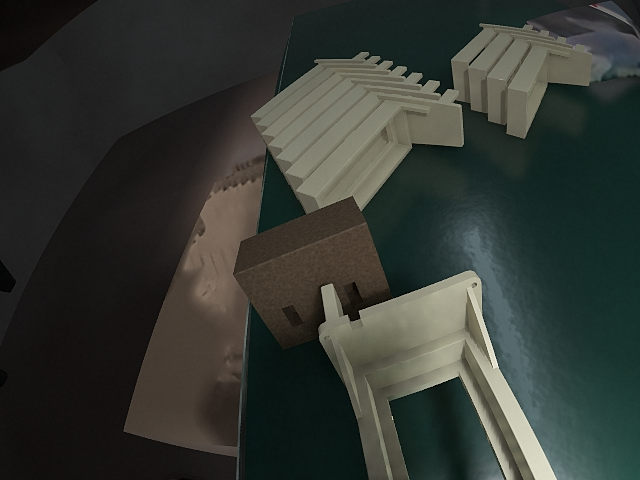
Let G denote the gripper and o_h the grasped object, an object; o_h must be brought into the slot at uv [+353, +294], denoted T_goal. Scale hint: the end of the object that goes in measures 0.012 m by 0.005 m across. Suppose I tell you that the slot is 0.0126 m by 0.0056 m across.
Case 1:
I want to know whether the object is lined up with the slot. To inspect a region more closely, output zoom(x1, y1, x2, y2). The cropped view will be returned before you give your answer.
zoom(240, 200, 420, 380)
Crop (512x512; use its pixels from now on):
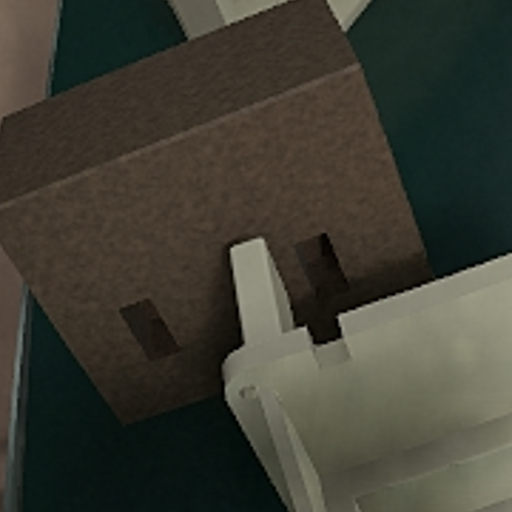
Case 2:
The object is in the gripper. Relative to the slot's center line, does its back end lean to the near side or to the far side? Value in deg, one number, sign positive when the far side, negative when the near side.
1.8
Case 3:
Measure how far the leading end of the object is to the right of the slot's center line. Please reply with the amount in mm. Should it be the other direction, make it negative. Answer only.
-9
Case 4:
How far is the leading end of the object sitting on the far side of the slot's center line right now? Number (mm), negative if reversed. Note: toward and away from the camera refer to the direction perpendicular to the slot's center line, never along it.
-10
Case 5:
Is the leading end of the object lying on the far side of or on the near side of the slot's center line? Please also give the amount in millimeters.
Near side, 10 mm
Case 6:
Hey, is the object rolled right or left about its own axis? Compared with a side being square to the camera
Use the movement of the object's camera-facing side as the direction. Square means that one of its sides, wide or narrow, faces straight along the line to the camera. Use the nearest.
Left
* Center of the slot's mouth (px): (322, 267)
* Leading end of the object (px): (258, 271)
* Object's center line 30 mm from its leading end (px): (288, 430)
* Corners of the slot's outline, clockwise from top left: (292, 244), (326, 231), (350, 289), (317, 302)
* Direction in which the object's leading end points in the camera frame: [-0.09, -0.50, 0.86]
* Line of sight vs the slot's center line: 38.9 degrees
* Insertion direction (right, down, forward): [-0.09, -0.47, 0.88]
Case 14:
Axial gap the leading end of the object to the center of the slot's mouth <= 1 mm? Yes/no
No
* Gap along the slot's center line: 10 mm
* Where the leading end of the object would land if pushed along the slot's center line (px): (250, 231)
